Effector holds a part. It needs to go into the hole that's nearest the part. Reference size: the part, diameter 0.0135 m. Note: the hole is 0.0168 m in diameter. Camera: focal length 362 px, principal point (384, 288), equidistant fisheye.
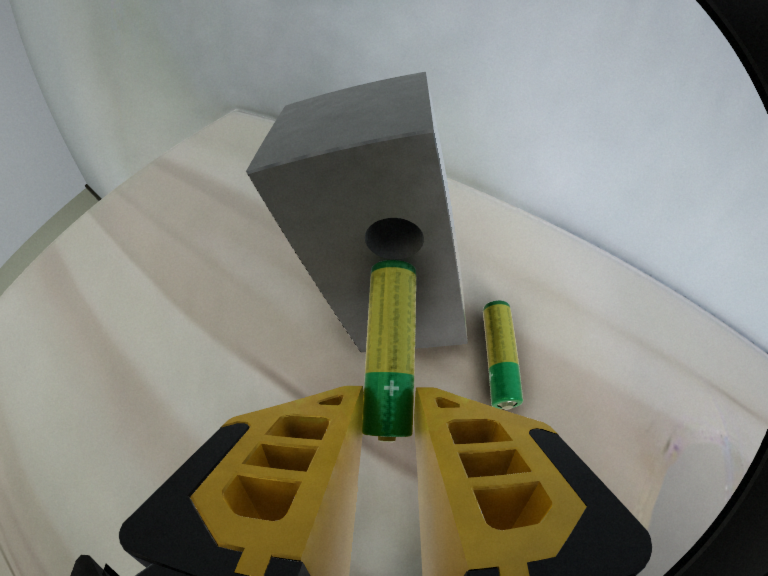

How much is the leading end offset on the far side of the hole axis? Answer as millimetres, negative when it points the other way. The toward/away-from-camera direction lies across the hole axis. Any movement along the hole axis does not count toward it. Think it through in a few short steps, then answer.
Leading end at (393, 267), hole at (394, 239)
Gap along the axis ≈ 2.3 mm
Pushed straight in, it lands at (394, 261)
Its miss has a component of 21.6 px away from the camera
Scale that way ≈ 2.3 px/mm
Offset = 21.6 / 2.3 = 9.4 mm
Final answer: 9.4

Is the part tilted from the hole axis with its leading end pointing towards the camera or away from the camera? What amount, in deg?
Towards, 16°
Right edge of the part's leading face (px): (416, 267)
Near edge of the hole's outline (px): (395, 217)
